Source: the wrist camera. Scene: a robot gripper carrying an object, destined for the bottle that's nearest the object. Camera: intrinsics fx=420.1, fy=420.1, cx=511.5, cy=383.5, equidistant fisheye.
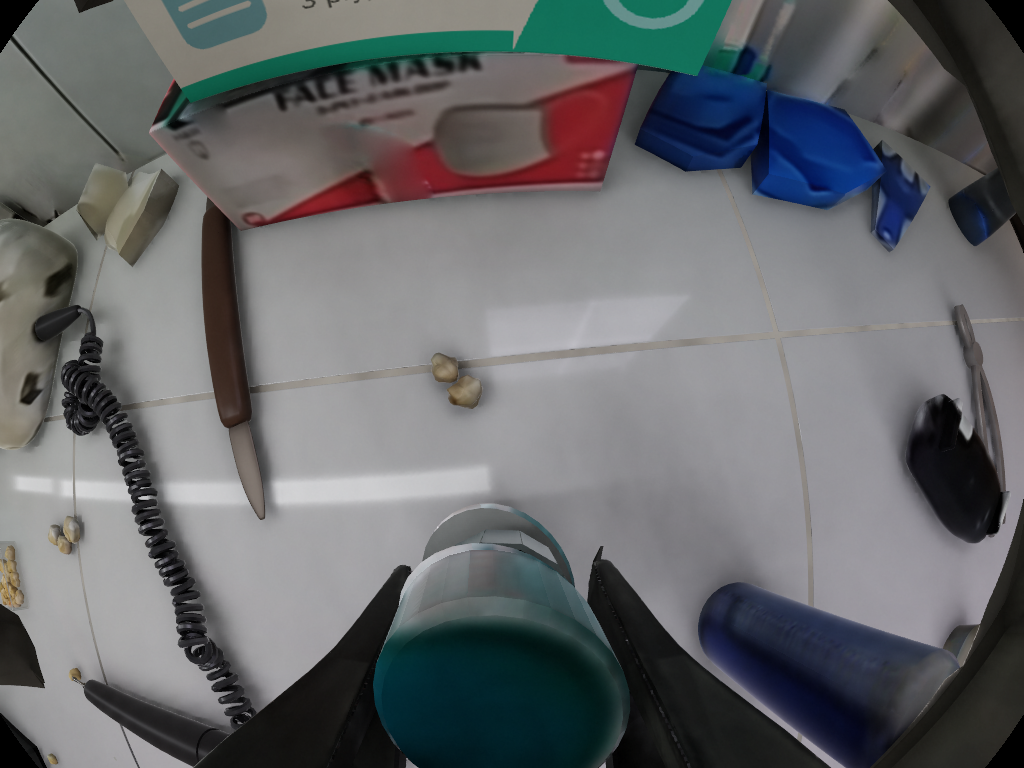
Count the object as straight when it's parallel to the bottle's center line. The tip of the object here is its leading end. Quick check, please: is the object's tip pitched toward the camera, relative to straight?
Yes
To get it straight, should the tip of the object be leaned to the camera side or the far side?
Lean it 10° to the far side.
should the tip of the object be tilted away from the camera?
yes
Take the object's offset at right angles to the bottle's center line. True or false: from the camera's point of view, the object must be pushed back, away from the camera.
False
